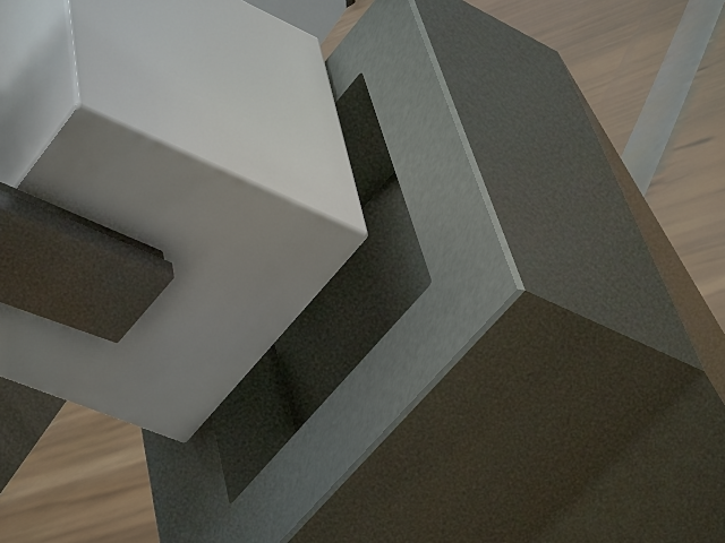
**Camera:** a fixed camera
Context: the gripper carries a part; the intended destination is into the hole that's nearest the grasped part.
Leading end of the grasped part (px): (254, 237)
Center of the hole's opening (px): (297, 283)
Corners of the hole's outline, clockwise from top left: (361, 71), (432, 282), (229, 505), (185, 283)
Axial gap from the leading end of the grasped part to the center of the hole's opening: 1 mm
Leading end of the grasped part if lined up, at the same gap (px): (292, 281)
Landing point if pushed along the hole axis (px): (258, 239)
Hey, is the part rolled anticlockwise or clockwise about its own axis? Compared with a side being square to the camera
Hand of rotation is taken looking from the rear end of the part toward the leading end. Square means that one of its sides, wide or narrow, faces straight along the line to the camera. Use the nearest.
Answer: Clockwise
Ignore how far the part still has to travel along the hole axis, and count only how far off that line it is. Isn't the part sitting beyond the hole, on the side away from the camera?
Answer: Yes
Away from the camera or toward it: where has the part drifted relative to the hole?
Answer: Away from it
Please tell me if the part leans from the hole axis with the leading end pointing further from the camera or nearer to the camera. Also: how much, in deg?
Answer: Nearer, 1°
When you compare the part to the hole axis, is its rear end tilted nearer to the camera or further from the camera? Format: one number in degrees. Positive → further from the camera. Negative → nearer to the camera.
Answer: +1
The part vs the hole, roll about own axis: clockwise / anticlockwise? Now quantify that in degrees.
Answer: Clockwise, 1°
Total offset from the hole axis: 23 mm
